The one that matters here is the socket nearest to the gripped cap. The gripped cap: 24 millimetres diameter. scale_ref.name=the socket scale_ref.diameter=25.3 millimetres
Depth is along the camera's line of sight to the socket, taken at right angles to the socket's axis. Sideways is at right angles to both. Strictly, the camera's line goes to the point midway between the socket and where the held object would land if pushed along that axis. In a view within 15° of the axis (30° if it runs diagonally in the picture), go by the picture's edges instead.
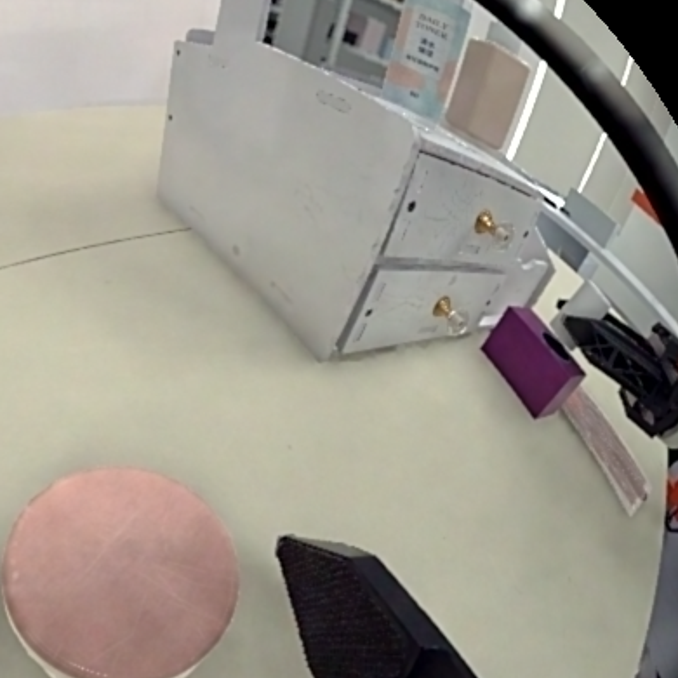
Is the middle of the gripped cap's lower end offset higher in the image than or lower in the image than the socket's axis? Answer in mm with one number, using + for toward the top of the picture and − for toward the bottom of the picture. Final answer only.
1.0
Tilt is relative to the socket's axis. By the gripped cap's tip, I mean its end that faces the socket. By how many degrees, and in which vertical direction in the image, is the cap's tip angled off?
6° up
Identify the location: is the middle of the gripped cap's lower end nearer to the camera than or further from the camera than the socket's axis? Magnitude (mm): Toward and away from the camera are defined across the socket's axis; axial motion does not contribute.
Can't tell exactly from this view: somewhere between 7.0 mm nearer and 13.0 mm further. A closer look or another angle would help.
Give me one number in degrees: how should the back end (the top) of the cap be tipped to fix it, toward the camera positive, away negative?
+5°
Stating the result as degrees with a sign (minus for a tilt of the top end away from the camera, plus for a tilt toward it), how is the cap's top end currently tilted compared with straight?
-5°
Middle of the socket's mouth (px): x=556, y=346
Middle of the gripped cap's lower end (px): x=561, y=337
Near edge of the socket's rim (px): x=553, y=350
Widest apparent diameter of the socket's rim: 38 px
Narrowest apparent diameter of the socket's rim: 9 px
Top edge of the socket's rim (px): x=542, y=332
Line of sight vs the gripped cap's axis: 81°
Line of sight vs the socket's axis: 74°
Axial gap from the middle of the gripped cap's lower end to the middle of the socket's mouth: 7.5 mm
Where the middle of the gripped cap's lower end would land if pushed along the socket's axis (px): x=555, y=345
